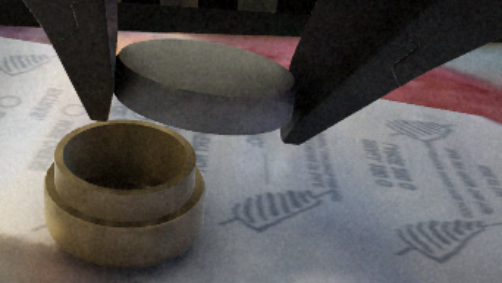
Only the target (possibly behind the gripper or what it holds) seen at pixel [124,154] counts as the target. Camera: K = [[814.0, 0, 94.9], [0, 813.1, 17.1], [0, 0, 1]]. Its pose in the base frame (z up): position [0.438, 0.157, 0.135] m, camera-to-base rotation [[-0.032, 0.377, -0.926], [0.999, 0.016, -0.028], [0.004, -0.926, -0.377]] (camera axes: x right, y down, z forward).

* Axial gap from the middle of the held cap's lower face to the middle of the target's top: 19 mm
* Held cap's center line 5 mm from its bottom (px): (203, 78)
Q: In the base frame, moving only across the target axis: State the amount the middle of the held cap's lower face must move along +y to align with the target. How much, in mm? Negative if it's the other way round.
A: -16
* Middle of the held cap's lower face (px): (200, 100)
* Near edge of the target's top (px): (120, 195)
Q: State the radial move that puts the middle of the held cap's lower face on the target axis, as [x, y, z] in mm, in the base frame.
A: [-7.7, -16.2, 0.0]
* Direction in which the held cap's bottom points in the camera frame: [-0.11, 0.96, 0.25]
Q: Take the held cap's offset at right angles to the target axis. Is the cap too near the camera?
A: Yes
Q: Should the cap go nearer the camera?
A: No
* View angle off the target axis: 58°
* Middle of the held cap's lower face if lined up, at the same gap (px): (126, 83)
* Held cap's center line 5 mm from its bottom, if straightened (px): (201, 79)
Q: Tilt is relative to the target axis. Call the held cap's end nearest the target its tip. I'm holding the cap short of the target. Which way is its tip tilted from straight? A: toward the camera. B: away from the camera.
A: A
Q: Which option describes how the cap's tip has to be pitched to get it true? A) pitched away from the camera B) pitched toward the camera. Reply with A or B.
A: A
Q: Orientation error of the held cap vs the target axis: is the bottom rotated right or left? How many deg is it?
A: Left, 6°
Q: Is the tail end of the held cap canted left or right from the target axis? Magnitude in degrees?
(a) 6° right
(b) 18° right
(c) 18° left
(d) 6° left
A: a
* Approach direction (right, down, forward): [0.00, 0.93, 0.38]
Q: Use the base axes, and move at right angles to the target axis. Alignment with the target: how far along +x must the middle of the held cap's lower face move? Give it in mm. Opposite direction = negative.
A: -8
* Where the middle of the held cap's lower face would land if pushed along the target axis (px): (196, 173)
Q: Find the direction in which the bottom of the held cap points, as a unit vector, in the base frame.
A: [0.13, -0.11, -0.99]
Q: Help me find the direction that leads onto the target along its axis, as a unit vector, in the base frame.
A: [0.00, 0.00, -1.00]
